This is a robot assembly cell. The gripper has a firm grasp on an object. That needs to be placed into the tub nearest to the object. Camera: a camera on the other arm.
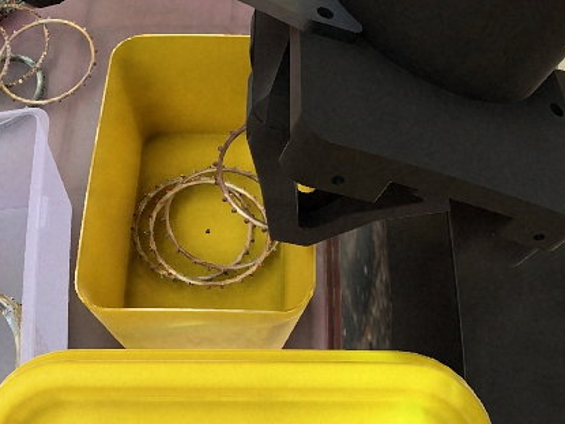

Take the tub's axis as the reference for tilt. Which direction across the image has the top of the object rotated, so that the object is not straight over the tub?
Right
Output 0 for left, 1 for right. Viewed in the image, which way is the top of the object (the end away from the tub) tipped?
1
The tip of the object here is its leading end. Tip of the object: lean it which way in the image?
Right
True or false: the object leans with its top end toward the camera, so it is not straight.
False
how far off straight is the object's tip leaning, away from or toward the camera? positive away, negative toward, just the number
-5°
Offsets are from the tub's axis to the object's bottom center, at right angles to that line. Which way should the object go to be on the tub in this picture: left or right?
left
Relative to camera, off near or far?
Near
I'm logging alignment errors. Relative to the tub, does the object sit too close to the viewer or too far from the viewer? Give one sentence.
It sits too close to the viewer.
